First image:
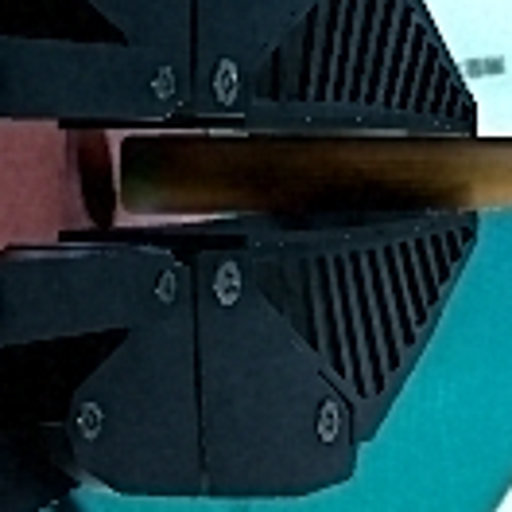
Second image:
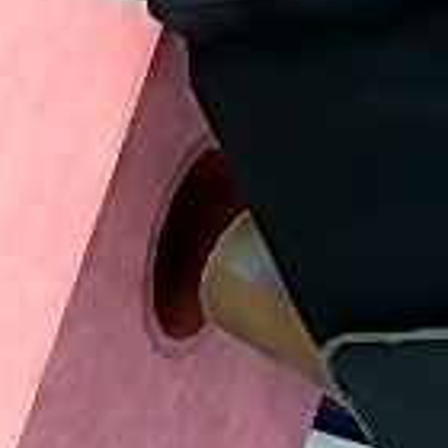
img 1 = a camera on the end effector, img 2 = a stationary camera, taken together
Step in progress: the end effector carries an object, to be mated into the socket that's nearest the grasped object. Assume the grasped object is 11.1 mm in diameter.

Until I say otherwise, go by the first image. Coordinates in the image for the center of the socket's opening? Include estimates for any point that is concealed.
[96, 172]
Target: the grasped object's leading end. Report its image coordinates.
[120, 174]
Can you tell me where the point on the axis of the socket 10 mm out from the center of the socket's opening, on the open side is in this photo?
[163, 162]
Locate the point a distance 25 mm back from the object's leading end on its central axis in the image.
[293, 174]
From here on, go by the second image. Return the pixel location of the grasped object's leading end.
[234, 257]
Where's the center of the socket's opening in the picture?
[202, 243]
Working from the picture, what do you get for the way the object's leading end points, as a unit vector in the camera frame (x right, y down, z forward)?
[-0.74, -0.40, 0.55]
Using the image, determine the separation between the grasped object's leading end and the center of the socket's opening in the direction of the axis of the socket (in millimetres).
3
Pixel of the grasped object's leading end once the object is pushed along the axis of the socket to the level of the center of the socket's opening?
[198, 247]
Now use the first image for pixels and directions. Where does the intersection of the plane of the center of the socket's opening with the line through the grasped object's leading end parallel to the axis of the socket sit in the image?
[98, 178]
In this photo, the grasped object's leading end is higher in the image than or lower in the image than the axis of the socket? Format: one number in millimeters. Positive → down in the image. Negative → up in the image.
1
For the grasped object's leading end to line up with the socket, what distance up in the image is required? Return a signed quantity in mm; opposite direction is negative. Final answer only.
1
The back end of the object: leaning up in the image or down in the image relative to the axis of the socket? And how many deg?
8° down
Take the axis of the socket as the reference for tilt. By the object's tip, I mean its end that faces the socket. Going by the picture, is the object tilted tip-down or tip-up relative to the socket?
tip-up
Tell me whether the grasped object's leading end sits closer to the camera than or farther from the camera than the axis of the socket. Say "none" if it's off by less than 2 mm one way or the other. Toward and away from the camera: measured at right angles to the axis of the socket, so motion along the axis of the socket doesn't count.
none
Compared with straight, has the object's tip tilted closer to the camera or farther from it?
Closer to the camera.
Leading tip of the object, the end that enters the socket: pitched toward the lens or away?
Toward the lens
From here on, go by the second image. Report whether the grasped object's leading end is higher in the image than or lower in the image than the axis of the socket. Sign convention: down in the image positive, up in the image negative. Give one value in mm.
0
